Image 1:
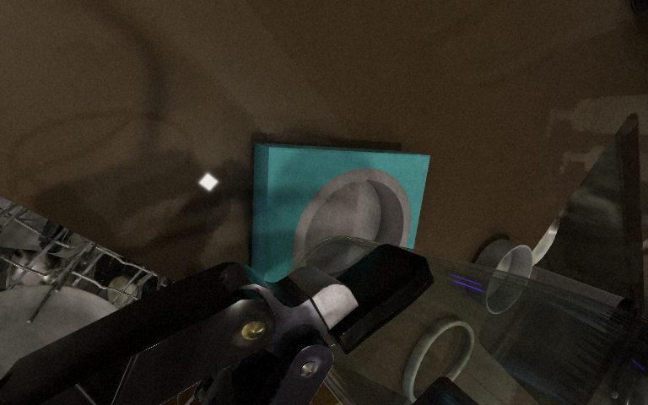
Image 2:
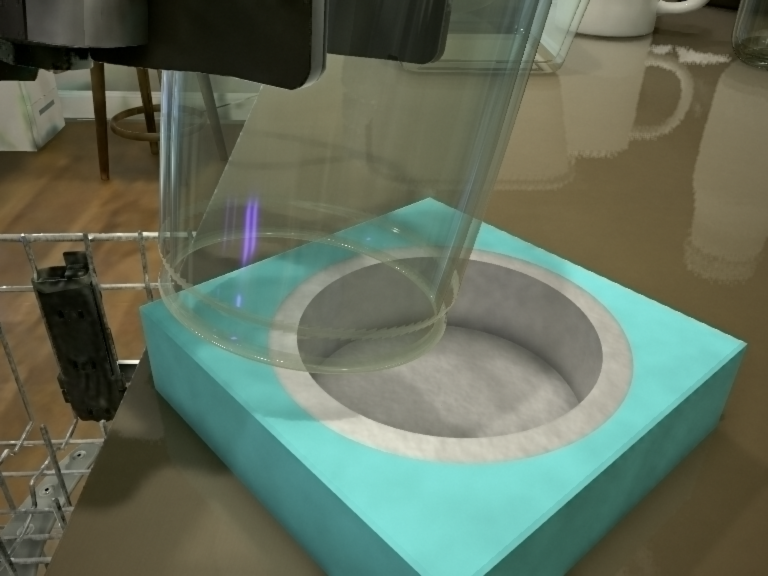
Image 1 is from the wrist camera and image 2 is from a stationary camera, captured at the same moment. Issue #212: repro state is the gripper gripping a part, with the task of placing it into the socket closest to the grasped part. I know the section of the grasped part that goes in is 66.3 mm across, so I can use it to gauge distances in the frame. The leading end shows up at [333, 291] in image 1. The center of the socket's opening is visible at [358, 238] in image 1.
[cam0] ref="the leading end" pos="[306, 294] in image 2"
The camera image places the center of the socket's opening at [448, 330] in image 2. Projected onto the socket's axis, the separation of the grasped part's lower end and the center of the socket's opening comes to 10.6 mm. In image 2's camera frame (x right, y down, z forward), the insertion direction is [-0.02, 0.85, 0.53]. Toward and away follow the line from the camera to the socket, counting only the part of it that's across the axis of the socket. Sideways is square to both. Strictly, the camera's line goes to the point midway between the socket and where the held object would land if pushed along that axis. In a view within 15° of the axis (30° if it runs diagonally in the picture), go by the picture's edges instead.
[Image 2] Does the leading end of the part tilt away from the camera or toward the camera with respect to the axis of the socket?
Toward
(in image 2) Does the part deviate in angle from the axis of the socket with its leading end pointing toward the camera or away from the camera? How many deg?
6° toward
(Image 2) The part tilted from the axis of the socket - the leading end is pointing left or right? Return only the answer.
Left
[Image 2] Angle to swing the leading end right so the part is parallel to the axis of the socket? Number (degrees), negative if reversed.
11
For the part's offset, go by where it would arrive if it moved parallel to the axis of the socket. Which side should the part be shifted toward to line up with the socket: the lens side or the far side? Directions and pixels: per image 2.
the far side
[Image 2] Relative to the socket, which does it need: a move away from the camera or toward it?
away
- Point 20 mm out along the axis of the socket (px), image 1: [379, 251]
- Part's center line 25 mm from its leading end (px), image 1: [361, 309]
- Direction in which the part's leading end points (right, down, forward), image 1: [-0.52, -0.06, 0.85]
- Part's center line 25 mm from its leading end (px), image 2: [325, 190]
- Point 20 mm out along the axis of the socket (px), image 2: [454, 257]
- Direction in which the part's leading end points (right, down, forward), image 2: [-0.20, 0.88, 0.44]
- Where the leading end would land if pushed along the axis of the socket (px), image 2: [308, 332]
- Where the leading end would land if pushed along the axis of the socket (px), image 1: [324, 282]
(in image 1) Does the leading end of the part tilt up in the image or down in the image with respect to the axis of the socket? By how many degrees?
11° down
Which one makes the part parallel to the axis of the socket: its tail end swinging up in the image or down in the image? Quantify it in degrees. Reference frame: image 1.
11° down
